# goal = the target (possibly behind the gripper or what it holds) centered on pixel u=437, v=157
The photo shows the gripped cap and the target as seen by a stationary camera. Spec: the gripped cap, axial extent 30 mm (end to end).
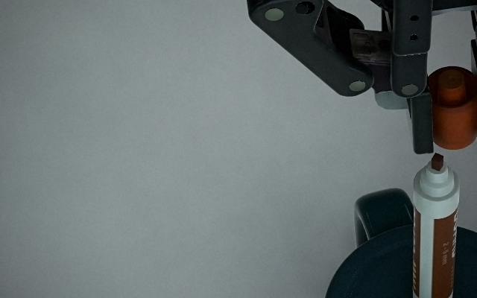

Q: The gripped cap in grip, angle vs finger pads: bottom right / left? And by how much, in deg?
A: Right, 0.5°
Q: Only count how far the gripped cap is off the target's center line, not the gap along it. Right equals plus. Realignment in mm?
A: -5.5 mm
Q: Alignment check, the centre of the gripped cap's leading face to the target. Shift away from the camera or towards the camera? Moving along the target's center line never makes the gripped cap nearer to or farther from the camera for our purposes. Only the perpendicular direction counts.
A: Towards
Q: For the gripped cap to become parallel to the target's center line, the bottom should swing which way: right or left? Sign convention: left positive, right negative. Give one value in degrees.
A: +3.3
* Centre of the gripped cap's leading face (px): x=453, y=130
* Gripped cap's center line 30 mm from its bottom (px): x=451, y=79
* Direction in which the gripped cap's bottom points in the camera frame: [0.14, 0.59, 0.79]
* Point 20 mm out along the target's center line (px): x=438, y=125
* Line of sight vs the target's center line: 35.3°
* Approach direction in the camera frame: [0.09, 0.58, 0.81]
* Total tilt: 3.4°
